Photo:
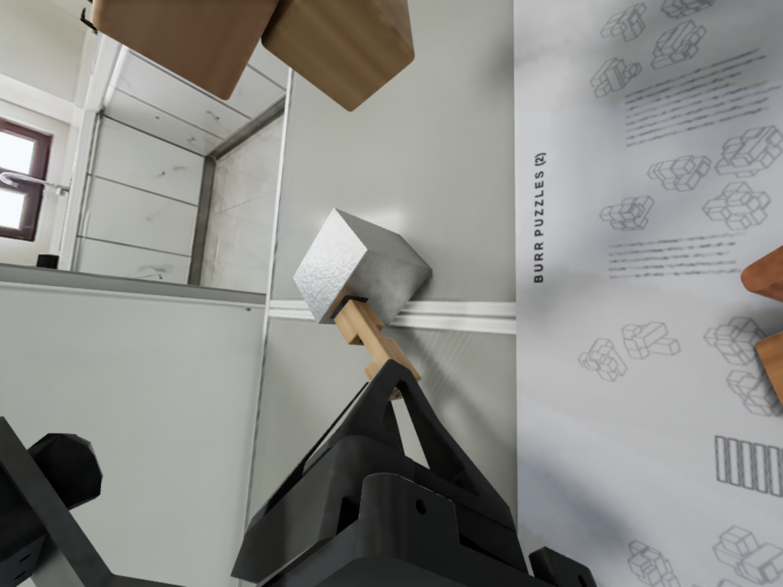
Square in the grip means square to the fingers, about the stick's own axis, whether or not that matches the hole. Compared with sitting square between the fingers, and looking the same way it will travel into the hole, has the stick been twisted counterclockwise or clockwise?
clockwise

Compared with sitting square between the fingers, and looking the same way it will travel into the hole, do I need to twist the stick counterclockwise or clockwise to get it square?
counterclockwise

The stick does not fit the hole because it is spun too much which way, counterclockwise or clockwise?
clockwise

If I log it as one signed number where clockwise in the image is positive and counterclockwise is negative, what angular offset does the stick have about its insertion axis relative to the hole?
6°

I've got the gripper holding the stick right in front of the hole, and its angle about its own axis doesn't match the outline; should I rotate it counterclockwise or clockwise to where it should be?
Rotate it 6° counterclockwise.
